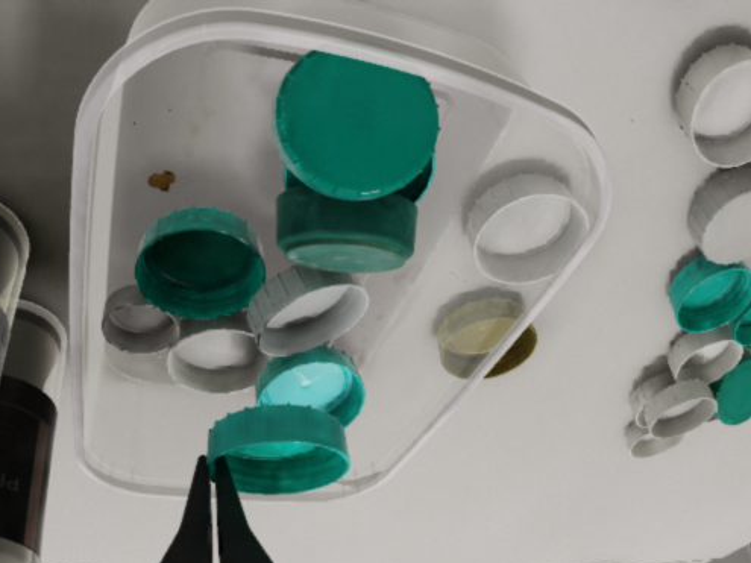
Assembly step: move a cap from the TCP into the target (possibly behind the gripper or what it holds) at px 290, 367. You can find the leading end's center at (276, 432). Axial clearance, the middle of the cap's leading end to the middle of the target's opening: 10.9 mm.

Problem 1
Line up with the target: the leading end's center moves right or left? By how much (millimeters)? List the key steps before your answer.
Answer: Leading end at (276, 432), target at (290, 367)
Gap along the axis ≈ 10.9 mm
Pushed straight in, it lands at (273, 401)
Its miss has a component of 18.8 px left
Scale that way ≈ 3.49 px/mm
Offset = 18.8 / 3.49 = 5.4 mm
So: right, 5.4 mm

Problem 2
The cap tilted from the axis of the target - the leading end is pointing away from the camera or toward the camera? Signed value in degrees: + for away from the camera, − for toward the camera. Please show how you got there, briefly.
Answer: Leading end at (276, 432)
10 mm back along its center line: (277, 465)
If it were straight, that would be at (278, 463)
The difference has a component of 1.4 px away from the camera
At about 1.61 px/mm, that's 1.4 / 1.61 = 0.9 mm
Its back end leans asin(0.9 / 10) = 5° that way, so its leading end points toward the camera
So: -5

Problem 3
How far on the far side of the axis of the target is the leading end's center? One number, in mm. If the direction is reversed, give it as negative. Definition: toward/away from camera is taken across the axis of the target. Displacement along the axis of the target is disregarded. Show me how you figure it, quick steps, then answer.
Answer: Leading end at (276, 432), target at (290, 367)
Gap along the axis ≈ 10.9 mm
Pushed straight in, it lands at (273, 401)
Its miss has a component of 32.1 px away from the camera
Scale that way ≈ 1.97 px/mm
Offset = 32.1 / 1.97 = 16.3 mm
So: 16.3
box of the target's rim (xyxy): [85, 15, 647, 505]
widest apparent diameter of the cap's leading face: 135 px
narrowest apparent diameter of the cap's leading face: 57 px
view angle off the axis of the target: 54°
